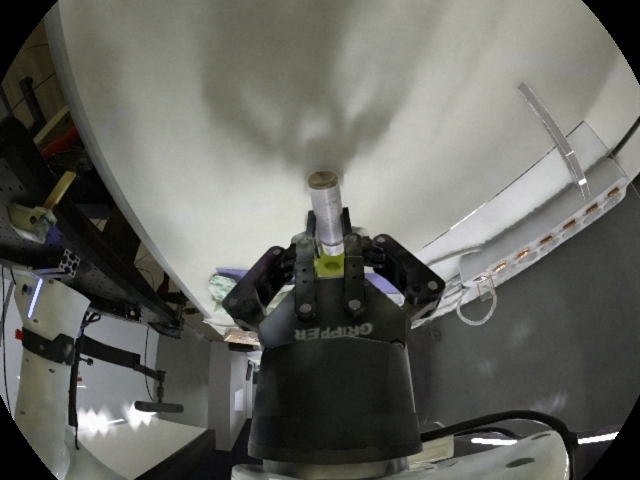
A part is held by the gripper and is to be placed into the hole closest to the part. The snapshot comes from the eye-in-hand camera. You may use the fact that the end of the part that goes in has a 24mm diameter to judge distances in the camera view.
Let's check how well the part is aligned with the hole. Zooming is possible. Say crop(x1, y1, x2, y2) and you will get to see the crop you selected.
crop(250, 160, 400, 310)
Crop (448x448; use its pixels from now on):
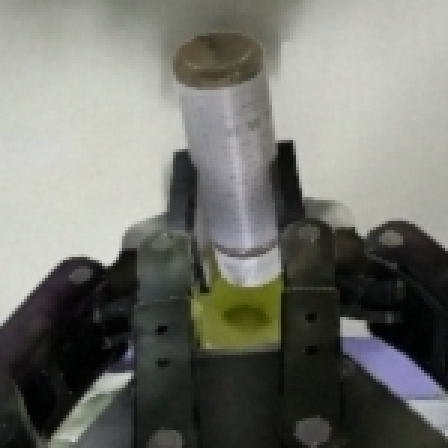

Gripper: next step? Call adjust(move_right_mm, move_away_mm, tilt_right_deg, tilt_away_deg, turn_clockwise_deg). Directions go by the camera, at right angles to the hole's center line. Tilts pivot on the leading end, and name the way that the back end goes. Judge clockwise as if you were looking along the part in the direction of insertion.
adjust(-0.2, -0.2, 9, -13, 0)
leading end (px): (251, 263)
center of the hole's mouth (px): (247, 296)
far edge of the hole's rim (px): (250, 265)
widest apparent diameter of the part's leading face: 66 px
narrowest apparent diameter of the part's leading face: 48 px
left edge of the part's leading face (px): (218, 264)
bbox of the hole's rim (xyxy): [212, 265, 283, 328]
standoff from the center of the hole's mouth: 22.6 mm
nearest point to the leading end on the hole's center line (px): (250, 263)
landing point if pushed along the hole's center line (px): (248, 295)
